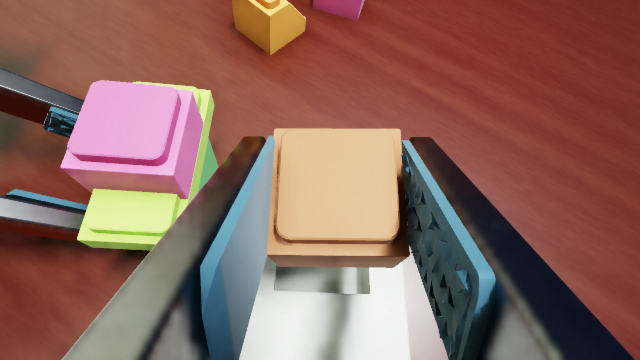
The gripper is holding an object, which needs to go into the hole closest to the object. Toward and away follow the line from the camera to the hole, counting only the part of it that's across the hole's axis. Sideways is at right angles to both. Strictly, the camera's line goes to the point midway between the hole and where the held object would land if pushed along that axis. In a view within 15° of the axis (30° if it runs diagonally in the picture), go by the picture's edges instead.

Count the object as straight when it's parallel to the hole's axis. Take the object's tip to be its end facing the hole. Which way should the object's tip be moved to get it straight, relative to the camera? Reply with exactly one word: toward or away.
toward
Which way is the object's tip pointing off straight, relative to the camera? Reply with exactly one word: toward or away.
away
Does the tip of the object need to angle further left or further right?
Further left
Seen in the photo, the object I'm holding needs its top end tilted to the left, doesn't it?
No
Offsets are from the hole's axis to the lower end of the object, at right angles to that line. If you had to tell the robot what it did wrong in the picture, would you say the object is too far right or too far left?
I'd say it's too far left.
